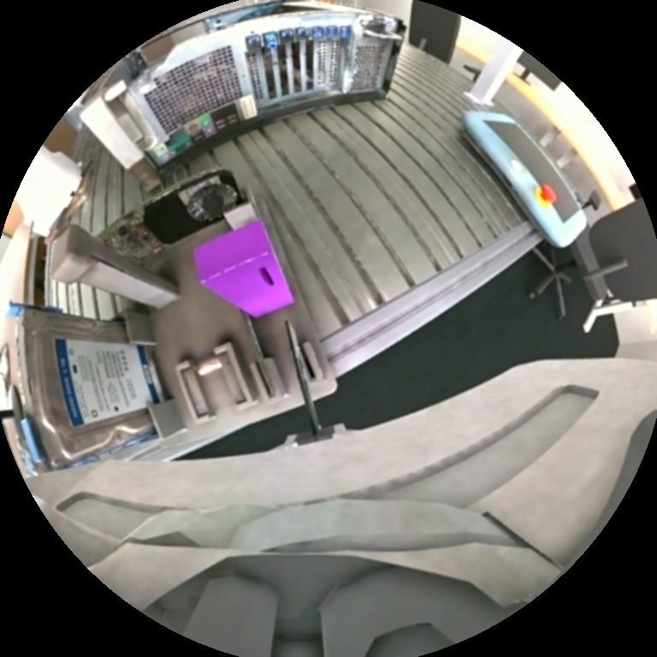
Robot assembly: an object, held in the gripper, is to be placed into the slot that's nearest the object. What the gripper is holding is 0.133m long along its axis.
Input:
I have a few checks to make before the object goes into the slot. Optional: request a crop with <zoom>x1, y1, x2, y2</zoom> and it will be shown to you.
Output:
<zoom>180, 240, 470, 530</zoom>
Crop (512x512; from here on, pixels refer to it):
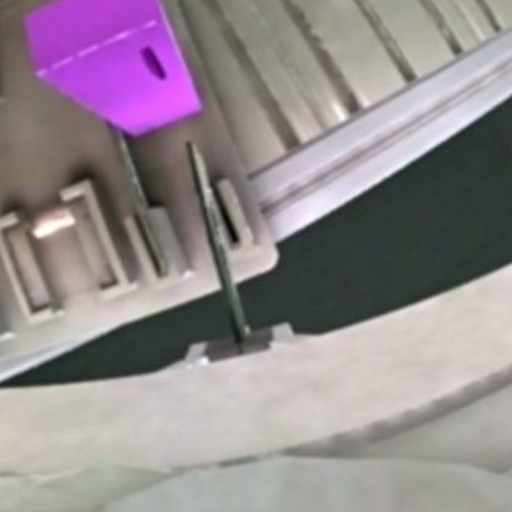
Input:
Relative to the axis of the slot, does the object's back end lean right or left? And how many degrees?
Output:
Left, 8.1°
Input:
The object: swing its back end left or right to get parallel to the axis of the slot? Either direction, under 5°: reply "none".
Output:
Right
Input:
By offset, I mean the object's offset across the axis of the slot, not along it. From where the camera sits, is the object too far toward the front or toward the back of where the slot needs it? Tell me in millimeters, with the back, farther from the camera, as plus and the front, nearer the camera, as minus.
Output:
+3.2 mm
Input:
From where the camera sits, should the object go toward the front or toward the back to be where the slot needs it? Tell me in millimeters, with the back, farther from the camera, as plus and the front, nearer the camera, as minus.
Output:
-3.2 mm
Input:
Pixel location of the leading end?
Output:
(194, 149)
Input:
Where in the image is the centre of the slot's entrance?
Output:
(154, 65)
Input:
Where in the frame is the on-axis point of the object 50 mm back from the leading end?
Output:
(232, 301)
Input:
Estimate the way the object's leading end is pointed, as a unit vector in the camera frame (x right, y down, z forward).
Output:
[-0.25, -0.96, 0.13]
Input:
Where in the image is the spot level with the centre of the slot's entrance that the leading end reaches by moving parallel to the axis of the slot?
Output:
(163, 66)
